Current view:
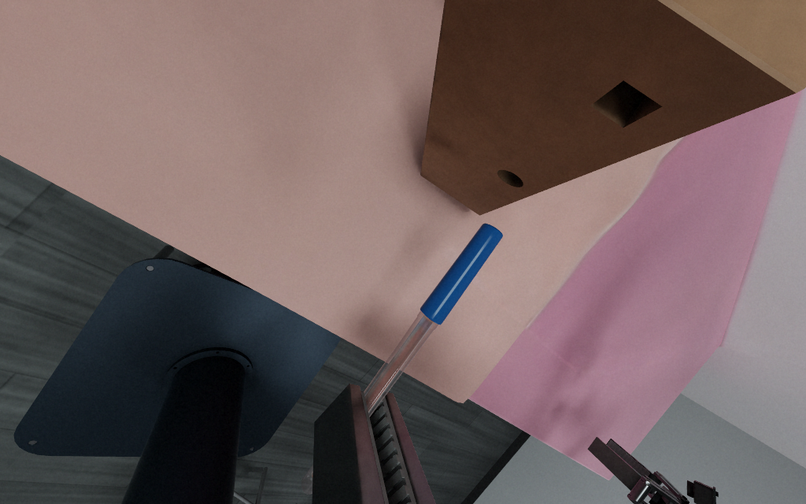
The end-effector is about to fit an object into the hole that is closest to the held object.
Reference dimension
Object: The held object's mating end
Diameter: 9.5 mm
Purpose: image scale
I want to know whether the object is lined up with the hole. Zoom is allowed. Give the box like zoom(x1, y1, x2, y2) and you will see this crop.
zoom(430, 160, 590, 320)
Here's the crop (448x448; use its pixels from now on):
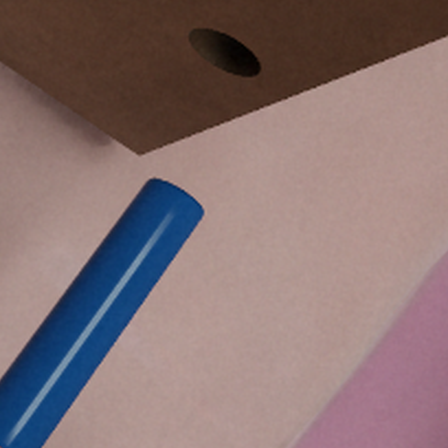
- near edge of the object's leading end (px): (183, 187)
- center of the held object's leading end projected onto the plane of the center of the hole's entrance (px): (275, 53)

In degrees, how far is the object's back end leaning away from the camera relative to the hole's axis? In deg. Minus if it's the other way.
-1
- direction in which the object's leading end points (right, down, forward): [0.58, -0.82, -0.04]

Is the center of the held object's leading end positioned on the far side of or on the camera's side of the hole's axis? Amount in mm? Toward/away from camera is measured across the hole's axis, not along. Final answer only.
camera's side, 7.7 mm

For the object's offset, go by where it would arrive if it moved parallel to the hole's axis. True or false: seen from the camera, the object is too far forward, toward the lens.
True
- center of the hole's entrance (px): (223, 52)
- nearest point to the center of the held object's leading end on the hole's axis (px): (135, 180)
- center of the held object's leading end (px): (178, 193)
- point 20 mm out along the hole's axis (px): (144, 168)
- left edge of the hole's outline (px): (188, 33)
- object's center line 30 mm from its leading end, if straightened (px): (51, 376)
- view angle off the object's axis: 77°
